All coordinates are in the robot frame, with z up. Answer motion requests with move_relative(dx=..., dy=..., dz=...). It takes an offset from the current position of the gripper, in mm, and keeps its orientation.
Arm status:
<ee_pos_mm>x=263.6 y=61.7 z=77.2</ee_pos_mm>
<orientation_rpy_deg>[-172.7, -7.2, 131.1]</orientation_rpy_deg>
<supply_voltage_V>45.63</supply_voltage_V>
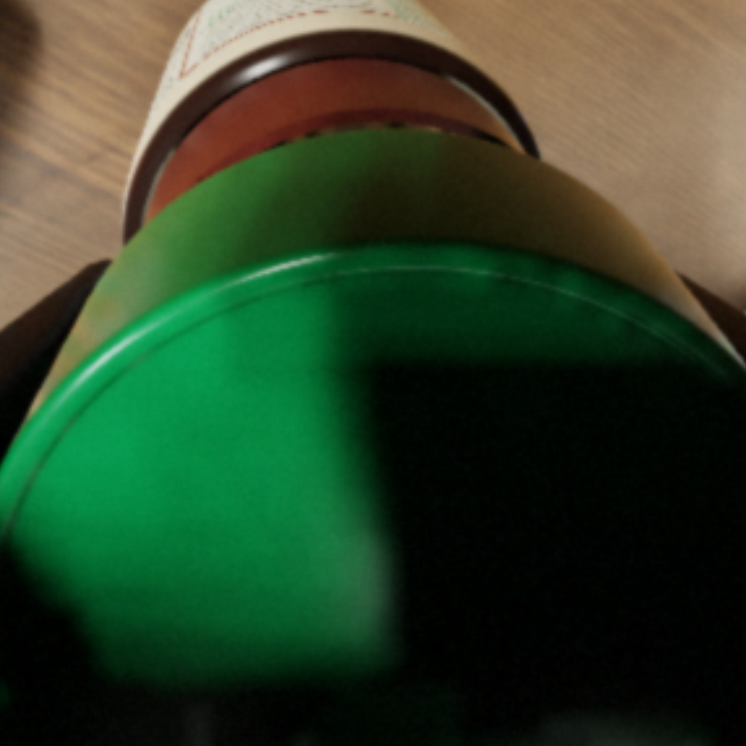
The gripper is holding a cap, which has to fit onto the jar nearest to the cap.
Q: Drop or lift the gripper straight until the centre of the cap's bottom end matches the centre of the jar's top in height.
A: move_relative(dx=0.0, dy=0.0, dz=-17.5)
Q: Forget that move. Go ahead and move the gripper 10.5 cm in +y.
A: move_relative(dx=0.0, dy=105.0, dz=0.0)
